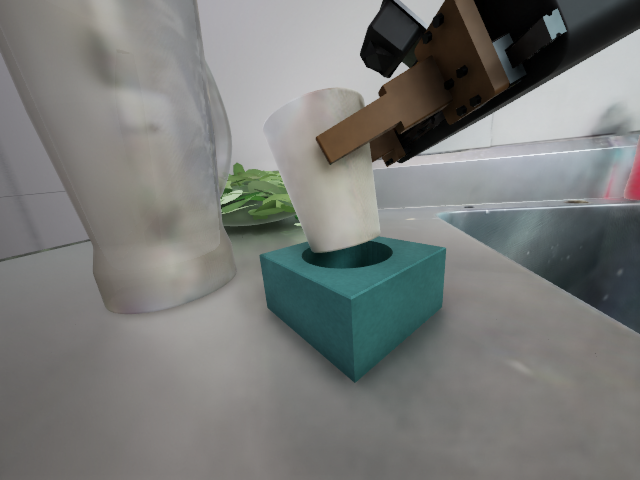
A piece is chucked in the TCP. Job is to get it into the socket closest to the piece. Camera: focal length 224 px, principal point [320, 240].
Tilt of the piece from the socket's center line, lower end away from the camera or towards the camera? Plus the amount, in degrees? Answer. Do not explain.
towards, 7°
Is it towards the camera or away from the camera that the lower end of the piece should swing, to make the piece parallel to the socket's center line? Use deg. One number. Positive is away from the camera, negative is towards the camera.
7
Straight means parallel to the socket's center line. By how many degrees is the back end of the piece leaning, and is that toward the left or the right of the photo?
12°, toward the left.
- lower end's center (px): [345, 242]
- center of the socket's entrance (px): [346, 251]
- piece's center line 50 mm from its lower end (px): [324, 163]
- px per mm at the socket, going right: 1.6
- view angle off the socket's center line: 72°
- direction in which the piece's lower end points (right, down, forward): [0.27, 0.96, 0.10]
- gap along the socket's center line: 5.9 mm
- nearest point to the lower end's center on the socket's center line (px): [345, 242]
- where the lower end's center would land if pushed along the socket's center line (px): [346, 251]
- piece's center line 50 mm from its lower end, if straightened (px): [341, 158]
